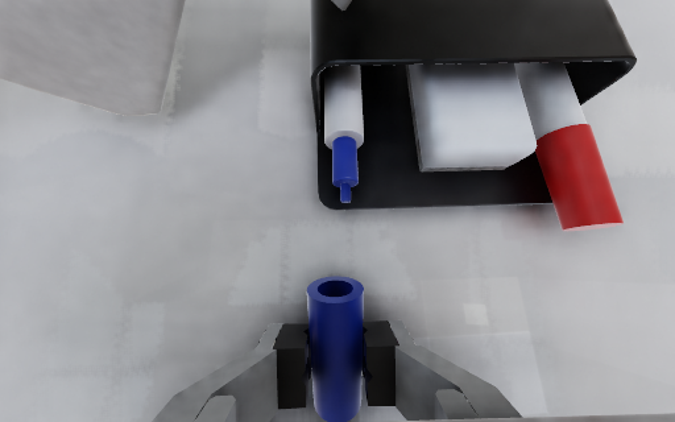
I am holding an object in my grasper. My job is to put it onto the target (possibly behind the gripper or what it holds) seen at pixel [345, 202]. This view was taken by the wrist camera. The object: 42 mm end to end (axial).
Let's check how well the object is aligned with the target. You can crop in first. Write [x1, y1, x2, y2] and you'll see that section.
[200, 130, 480, 410]
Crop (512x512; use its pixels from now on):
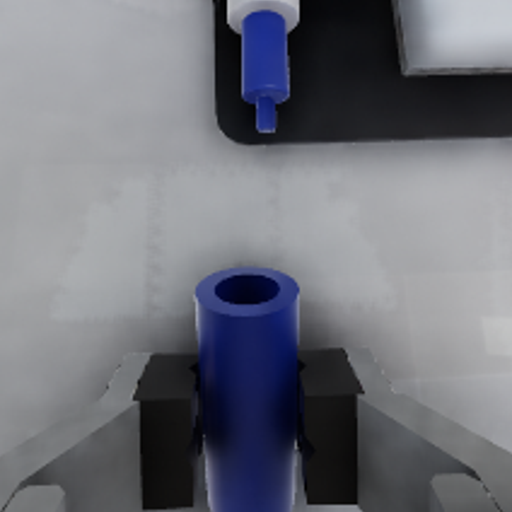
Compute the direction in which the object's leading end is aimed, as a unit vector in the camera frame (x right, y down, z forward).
[-0.02, -0.99, -0.13]
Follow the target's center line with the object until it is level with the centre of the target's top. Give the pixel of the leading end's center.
(242, 118)
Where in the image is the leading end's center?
(247, 288)
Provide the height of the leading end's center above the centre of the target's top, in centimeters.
3.3
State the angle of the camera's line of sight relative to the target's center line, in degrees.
73
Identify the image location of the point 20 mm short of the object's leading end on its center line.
(249, 388)
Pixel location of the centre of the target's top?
(266, 131)
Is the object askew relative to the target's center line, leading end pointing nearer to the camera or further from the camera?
nearer
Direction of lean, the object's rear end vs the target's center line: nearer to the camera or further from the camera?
further
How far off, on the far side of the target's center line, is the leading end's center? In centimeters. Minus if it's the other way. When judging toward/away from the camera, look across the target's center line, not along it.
-1.0
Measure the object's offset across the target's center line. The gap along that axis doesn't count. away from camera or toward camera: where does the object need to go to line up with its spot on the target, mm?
away from camera, 10 mm
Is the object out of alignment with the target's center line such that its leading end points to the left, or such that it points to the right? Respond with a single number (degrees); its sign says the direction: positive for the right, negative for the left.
1
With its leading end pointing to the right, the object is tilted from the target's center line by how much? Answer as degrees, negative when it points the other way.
1
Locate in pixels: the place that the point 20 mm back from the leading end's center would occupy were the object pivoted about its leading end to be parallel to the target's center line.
(250, 412)
